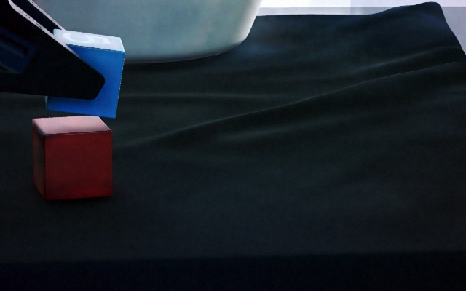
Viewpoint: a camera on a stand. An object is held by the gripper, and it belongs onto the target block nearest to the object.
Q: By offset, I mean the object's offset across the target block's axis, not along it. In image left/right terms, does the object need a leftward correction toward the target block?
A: Yes
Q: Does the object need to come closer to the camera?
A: No.
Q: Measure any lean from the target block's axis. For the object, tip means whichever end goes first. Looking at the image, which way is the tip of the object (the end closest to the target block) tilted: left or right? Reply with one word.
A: left
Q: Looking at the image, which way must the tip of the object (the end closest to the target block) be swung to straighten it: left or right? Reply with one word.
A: right
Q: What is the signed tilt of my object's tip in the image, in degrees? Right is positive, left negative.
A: -8°
